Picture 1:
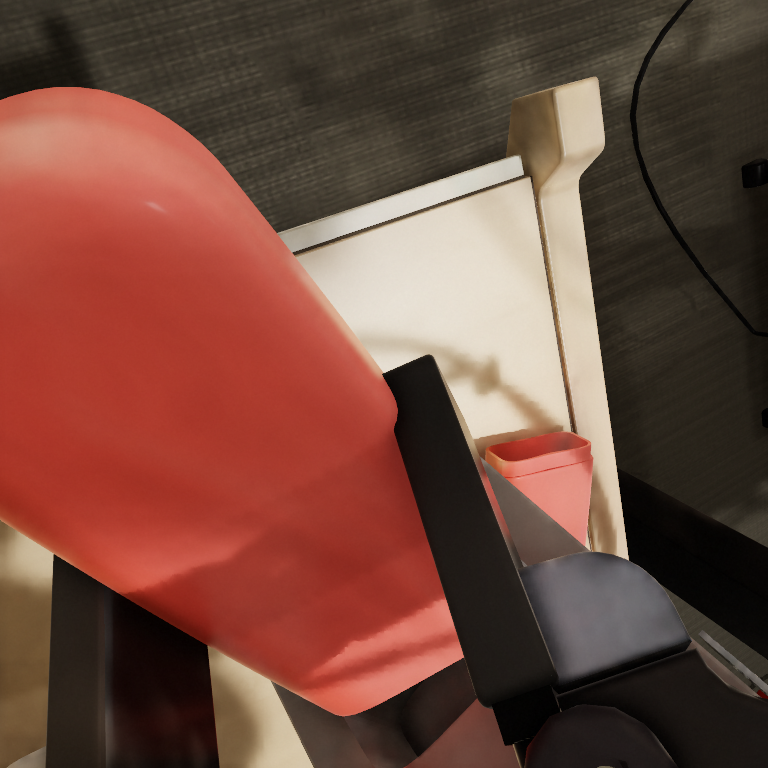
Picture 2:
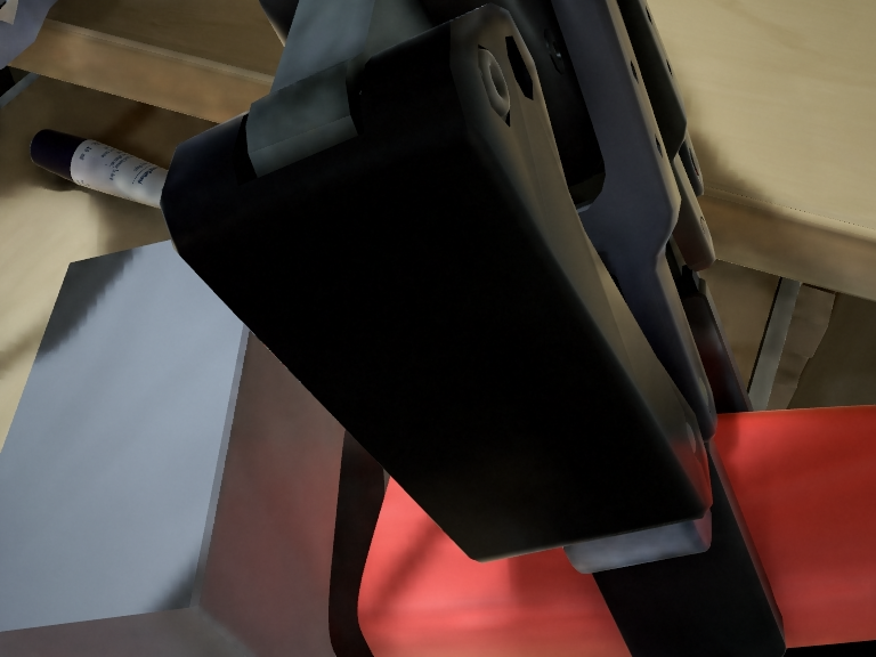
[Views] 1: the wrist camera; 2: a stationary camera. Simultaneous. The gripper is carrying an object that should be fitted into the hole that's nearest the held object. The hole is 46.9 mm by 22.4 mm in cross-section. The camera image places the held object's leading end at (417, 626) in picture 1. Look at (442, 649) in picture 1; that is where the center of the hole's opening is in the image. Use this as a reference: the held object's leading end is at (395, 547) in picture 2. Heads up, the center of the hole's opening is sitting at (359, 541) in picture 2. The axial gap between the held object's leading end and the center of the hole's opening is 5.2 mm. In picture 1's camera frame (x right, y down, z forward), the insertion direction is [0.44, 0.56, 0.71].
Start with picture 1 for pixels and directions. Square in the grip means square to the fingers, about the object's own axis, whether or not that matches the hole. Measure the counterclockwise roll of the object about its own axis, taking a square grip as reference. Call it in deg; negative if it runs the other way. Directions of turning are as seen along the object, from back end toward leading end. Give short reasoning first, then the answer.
Across its leading end, its midline runs from (320, 681) to (514, 570)
Square in the fingers, that would run from (317, 664) to (522, 585)
So it's rolled about 9° counterclockwise
Answer: 9

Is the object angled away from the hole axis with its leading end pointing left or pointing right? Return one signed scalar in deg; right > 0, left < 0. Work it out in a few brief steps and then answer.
Leading end at (417, 626)
50 mm back along its center line: (292, 510)
If it were straight, that would be at (270, 526)
The difference has a component of 20.2 px right
At about 6.29 px/mm, that's 20.2 / 6.29 = 3.2 mm
Its back end leans asin(3.2 / 50) = 4° that way, so its leading end points left
Answer: -4

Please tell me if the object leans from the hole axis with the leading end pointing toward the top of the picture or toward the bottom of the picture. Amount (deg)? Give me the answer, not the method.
Down, 2°

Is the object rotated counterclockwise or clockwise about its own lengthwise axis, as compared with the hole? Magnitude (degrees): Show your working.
Across its leading end, its midline runs from (320, 681) to (514, 570)
Matched to the hole, that would run from (331, 707) to (498, 549)
So it's rolled about 14° clockwise
Answer: Clockwise, 14°

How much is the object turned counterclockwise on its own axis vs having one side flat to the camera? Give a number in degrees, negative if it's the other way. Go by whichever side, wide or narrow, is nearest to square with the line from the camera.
-23

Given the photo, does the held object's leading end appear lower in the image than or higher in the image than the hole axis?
Higher

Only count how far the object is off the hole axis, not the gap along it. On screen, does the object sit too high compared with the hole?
Yes
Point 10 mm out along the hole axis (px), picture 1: (421, 635)
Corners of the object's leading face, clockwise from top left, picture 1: (308, 636), (491, 531), (540, 615), (334, 731)
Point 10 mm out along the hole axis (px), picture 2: (412, 534)
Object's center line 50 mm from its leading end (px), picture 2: (676, 527)
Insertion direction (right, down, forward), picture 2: [-0.96, 0.18, 0.23]
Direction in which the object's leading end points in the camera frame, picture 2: [-0.95, 0.13, 0.29]
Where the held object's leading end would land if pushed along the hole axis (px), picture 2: (368, 551)
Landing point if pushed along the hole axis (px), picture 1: (427, 633)
